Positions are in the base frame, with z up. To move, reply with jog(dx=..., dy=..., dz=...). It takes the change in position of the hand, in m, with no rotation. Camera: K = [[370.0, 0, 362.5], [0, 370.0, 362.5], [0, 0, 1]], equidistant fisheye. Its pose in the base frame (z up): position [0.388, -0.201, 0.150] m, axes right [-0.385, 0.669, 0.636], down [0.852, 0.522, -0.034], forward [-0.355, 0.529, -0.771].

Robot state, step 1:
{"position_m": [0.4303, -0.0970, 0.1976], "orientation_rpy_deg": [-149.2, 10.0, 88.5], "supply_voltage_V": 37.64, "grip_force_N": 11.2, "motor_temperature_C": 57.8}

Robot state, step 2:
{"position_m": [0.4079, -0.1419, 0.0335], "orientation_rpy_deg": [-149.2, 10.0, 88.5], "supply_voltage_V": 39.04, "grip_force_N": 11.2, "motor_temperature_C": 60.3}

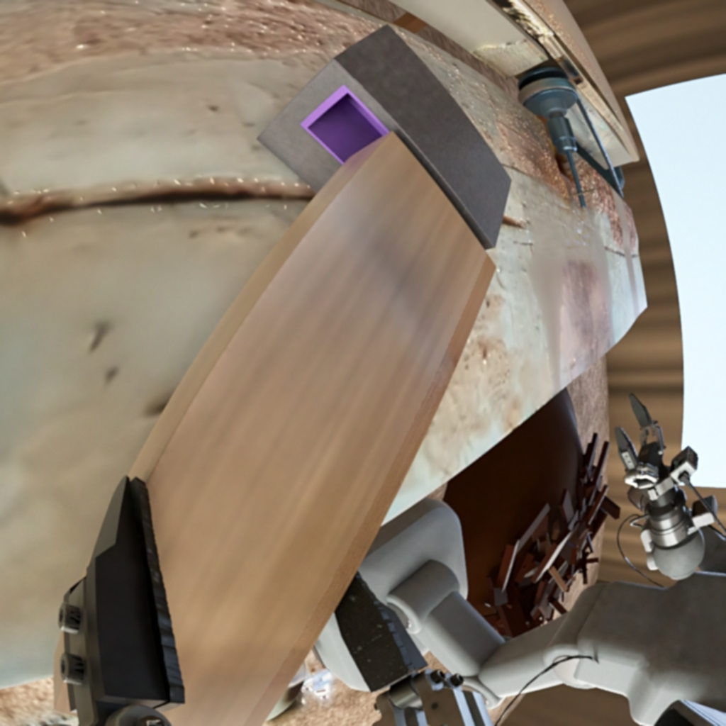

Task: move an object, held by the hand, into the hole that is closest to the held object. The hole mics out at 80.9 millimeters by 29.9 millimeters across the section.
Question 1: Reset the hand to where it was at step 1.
jog(dx=0.0224, dy=0.0449, dz=0.1641)
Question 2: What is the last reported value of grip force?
11.2 N
